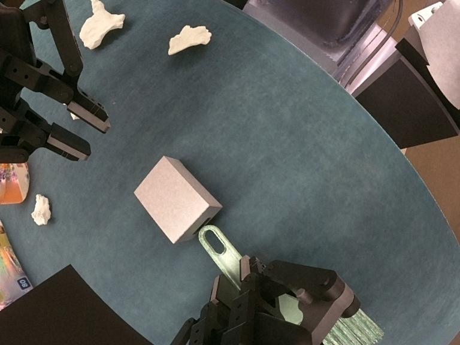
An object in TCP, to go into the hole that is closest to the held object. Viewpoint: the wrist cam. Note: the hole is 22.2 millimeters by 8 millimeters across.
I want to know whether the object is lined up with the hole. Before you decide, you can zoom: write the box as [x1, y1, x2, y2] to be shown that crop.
[170, 190, 270, 290]
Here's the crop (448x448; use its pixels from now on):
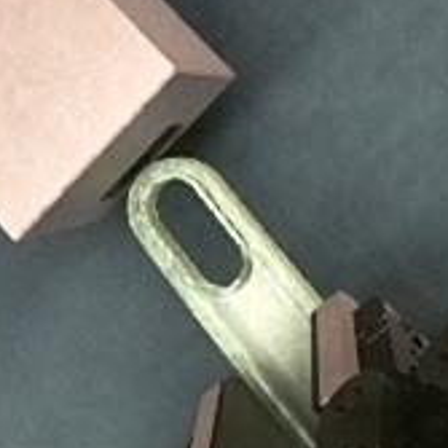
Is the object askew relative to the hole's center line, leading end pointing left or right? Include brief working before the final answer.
Leading end at [149, 168]
30 mm back along its center line: [239, 285]
If it were straight, that would be at [251, 276]
The difference has a component of 14.8 px left
At about 5.04 px/mm, that's 14.8 / 5.04 = 2.9 mm
Its back end leans asin(2.9 / 30) = 6° that way, so its leading end points right
So: Right
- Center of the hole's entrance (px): [141, 162]
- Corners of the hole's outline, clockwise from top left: [170, 124], [184, 123], [113, 198], [97, 201]
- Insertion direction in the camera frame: [-0.69, -0.65, 0.31]
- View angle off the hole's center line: 77°
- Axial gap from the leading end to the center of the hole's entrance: 1.4 mm
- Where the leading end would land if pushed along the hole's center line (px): [144, 163]
